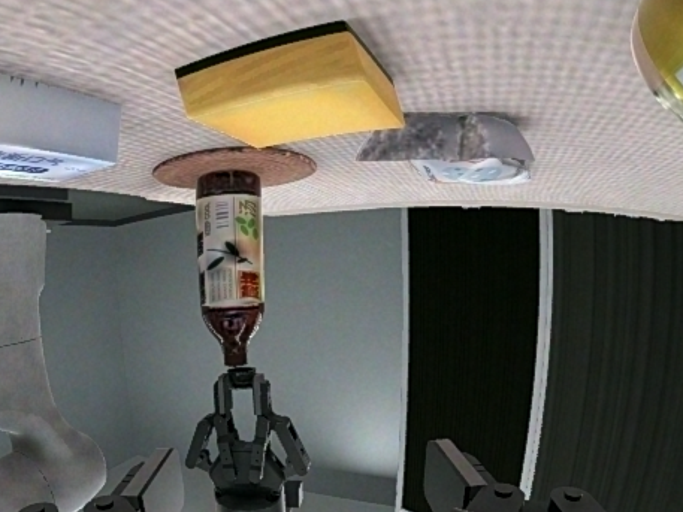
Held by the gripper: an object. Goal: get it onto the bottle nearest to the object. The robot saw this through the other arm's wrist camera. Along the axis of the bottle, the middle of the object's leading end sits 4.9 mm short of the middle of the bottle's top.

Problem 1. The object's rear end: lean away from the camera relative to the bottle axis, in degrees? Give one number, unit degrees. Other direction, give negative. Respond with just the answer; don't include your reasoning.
-1
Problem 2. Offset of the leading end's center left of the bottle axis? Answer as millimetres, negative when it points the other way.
-5.3
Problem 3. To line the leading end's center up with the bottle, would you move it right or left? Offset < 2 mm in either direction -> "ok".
Left
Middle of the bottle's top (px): [235, 364]
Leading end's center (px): [241, 369]
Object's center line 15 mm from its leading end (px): [242, 384]
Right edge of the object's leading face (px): [256, 368]
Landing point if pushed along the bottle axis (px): [241, 364]
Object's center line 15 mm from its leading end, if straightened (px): [242, 384]
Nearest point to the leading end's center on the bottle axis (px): [236, 369]
